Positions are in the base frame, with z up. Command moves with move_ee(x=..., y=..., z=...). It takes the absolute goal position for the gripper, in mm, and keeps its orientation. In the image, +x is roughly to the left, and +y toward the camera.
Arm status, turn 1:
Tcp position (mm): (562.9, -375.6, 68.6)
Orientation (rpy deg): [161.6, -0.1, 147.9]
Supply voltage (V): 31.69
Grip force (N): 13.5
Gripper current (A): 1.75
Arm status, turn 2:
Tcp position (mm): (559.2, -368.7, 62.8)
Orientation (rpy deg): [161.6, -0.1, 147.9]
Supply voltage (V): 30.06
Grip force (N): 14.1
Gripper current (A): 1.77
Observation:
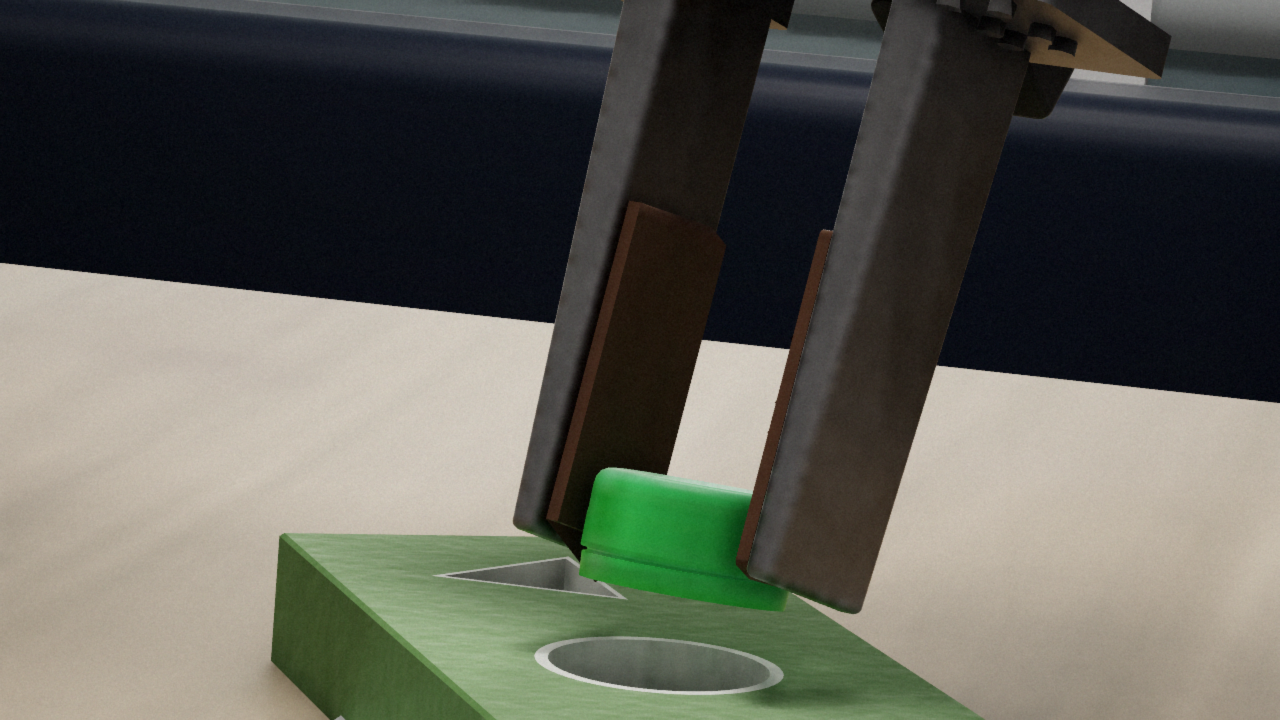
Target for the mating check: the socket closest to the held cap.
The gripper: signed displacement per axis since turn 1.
(-3.7, 6.9, -5.8)
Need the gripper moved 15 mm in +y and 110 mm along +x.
move_ee(x=669.2, y=-353.7, z=62.8)
